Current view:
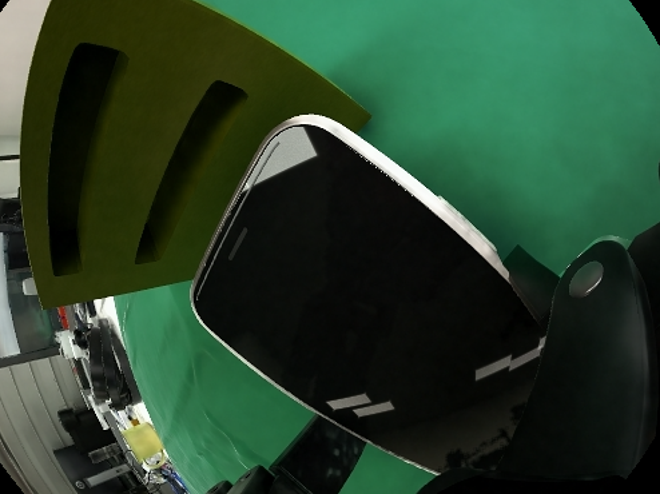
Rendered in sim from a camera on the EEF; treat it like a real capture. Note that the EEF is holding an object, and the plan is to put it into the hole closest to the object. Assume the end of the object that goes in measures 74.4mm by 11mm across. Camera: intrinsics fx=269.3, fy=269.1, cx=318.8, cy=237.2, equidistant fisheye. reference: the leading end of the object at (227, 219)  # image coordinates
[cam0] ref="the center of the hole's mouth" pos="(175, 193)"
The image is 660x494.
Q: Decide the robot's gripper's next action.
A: Tilt the object's back end 19° left and 7° to the near side, pivoting on its leading end. Move the object 10 mm left and 3 mm to the far side. Then guide it straight in.
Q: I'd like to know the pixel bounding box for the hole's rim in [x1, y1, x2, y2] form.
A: [133, 77, 253, 265]
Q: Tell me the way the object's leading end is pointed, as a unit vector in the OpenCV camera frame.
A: [-0.78, -0.62, 0.06]
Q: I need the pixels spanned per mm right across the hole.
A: 3.1
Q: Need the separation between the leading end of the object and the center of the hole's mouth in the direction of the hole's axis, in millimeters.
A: 20
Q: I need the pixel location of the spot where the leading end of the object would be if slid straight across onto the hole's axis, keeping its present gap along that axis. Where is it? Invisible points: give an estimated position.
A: (197, 242)
